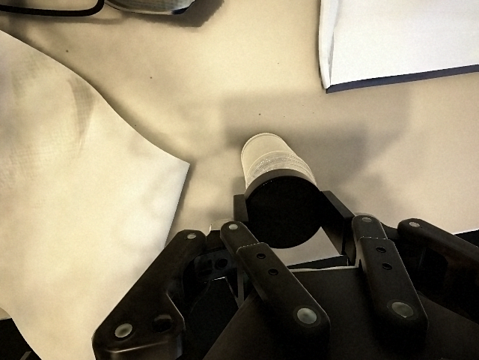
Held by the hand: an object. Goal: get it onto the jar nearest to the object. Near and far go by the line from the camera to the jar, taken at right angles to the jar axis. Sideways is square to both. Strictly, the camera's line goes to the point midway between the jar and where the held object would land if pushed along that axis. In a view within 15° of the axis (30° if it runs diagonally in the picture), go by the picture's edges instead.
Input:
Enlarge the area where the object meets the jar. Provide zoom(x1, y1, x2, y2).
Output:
zoom(210, 110, 350, 250)
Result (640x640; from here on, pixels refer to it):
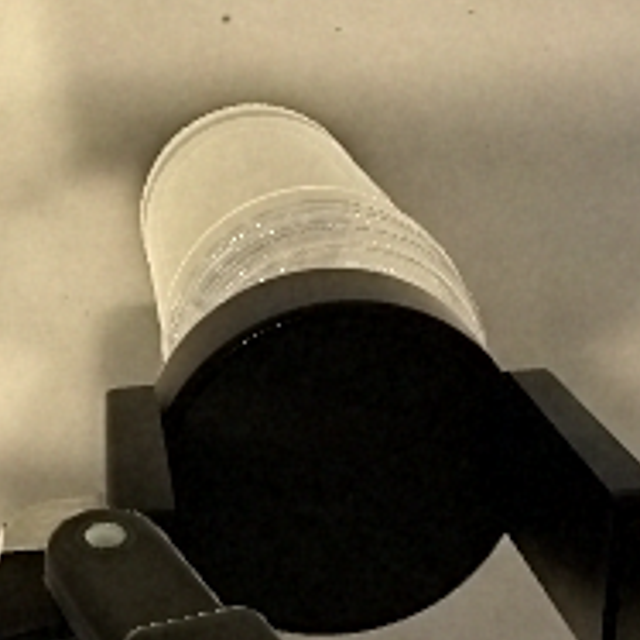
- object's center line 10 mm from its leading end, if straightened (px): [335, 466]
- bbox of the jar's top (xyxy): [190, 247, 491, 527]
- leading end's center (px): [321, 434]
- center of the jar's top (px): [341, 393]

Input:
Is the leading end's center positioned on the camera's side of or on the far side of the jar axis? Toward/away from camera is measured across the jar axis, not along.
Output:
far side

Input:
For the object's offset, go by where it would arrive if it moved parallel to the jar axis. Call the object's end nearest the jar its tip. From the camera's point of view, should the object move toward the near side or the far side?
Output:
Toward the near side.
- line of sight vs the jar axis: 26 deg
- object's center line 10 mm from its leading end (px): [335, 469]
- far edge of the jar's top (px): [397, 513]

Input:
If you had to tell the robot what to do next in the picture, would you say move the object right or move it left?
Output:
I'd say move it right.

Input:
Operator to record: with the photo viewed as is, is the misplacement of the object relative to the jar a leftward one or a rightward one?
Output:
Leftward
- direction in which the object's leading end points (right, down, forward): [-0.05, -0.38, 0.92]
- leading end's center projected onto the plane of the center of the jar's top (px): [315, 421]
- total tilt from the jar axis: 3 deg
